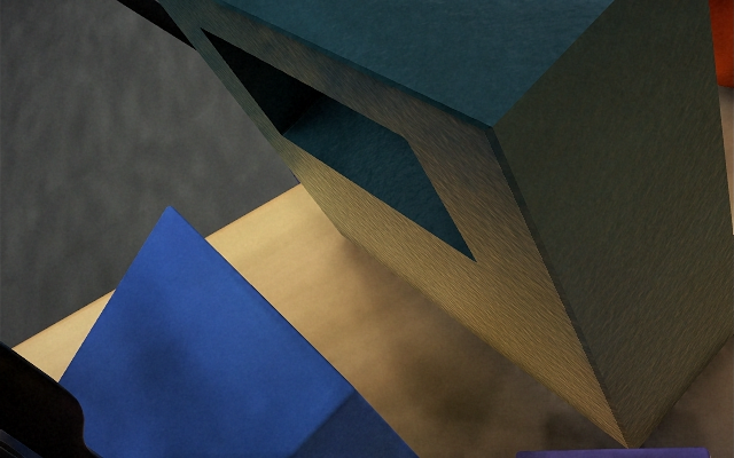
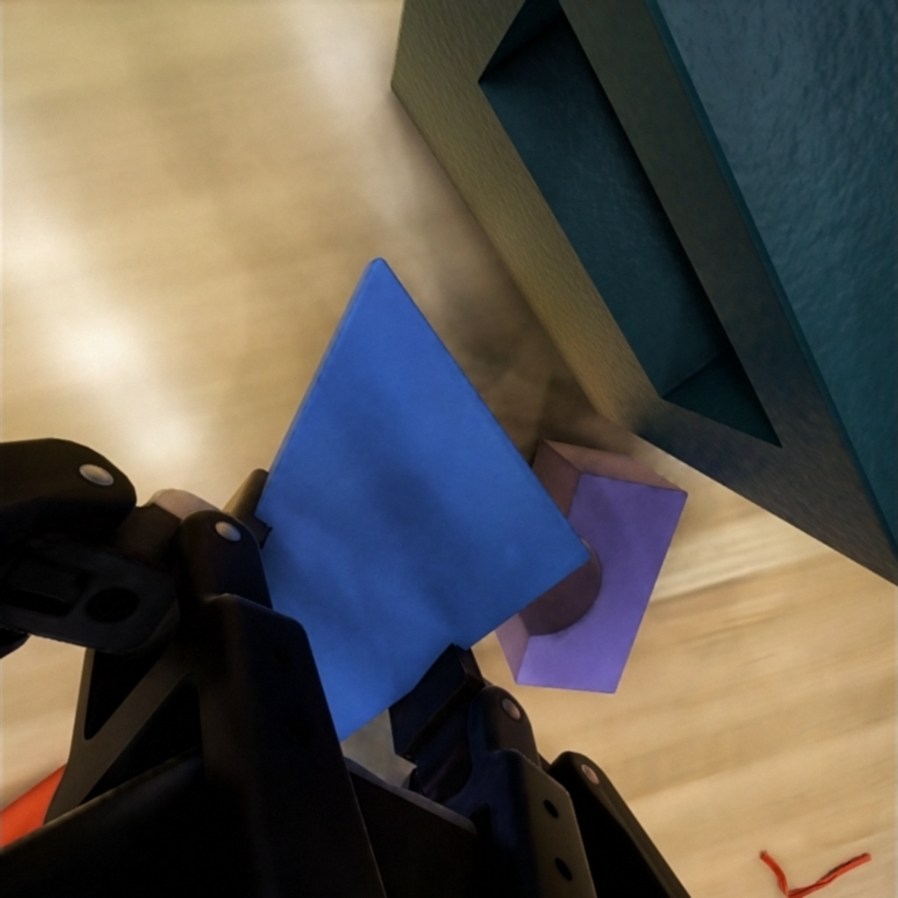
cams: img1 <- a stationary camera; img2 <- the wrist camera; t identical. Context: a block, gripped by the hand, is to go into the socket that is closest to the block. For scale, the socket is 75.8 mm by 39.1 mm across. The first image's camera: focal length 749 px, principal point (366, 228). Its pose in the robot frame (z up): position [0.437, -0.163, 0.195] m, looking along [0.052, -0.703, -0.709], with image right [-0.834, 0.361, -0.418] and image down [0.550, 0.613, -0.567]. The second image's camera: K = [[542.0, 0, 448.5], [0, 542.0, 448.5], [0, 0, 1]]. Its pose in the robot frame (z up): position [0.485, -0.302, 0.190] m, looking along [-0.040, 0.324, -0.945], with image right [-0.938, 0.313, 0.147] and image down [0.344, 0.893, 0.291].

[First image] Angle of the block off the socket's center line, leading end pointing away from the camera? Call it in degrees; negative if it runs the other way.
0.7
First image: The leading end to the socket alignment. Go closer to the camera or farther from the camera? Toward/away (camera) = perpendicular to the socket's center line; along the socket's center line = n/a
closer
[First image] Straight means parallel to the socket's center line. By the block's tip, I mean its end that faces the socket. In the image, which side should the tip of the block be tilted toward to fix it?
Left
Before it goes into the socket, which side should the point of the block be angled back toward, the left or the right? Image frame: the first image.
It should be angled back toward the left.
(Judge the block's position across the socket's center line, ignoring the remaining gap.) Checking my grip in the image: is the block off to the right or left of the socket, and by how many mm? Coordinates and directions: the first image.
Right, 23 mm
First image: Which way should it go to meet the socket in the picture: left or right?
Left
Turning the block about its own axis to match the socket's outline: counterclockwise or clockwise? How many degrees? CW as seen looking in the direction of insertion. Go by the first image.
0.7° counterclockwise
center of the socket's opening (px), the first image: (328, 136)
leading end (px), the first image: (289, 325)
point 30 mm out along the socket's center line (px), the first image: (228, 234)
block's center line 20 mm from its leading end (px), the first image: (221, 391)
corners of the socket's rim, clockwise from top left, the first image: (198, 25), (405, 137), (478, 263), (281, 135)
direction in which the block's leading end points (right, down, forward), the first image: [0.71, -0.69, 0.18]
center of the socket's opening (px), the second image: (621, 254)
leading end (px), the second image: (478, 403)
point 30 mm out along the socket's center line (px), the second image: (483, 358)
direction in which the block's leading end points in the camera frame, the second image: [0.80, -0.60, -0.03]
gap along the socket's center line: 3.5 cm
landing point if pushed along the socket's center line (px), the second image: (607, 307)
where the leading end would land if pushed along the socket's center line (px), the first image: (398, 212)
